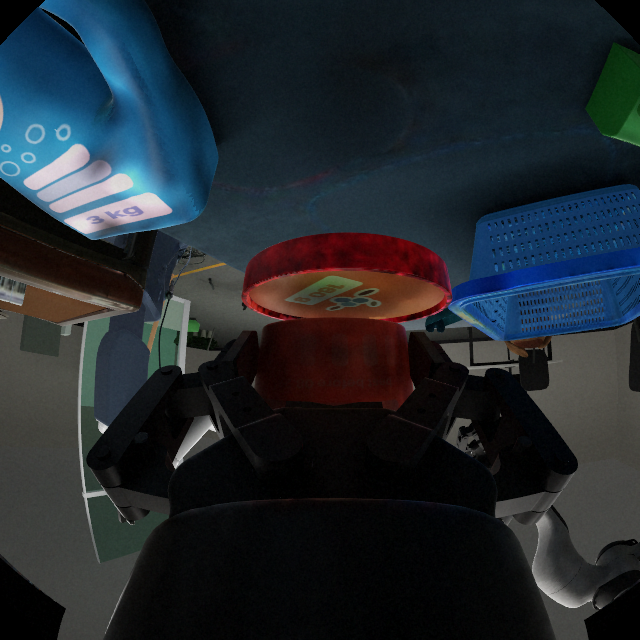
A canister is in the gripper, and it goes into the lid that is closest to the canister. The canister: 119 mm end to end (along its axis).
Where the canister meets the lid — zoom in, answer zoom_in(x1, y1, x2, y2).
zoom_in(150, 140, 500, 490)
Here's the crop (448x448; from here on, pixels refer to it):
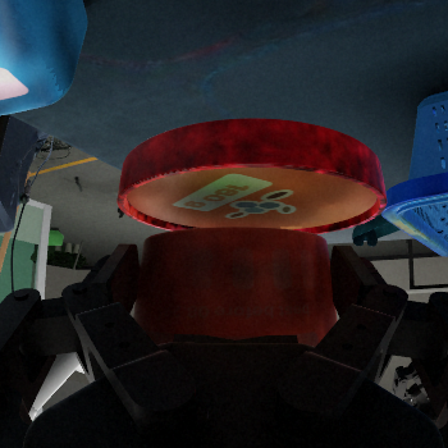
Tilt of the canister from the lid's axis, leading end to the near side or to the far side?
near side
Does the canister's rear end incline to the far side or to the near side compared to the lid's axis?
far side
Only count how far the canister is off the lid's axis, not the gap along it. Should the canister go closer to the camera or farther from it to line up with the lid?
Closer
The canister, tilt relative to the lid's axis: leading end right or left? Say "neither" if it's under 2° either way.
neither
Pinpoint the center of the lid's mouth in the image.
(251, 214)
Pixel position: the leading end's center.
(235, 242)
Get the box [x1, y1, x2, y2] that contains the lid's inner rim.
[123, 167, 378, 237]
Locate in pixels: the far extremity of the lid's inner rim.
(249, 237)
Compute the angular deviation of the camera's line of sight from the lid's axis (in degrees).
76°
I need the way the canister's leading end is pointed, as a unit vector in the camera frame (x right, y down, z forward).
[0.01, -0.98, 0.17]
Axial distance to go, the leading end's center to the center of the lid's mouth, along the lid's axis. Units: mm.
10.7 mm
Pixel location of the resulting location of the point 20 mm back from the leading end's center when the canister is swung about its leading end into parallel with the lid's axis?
(234, 286)
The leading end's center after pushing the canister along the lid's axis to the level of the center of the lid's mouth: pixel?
(235, 220)
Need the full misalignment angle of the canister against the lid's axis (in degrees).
2°
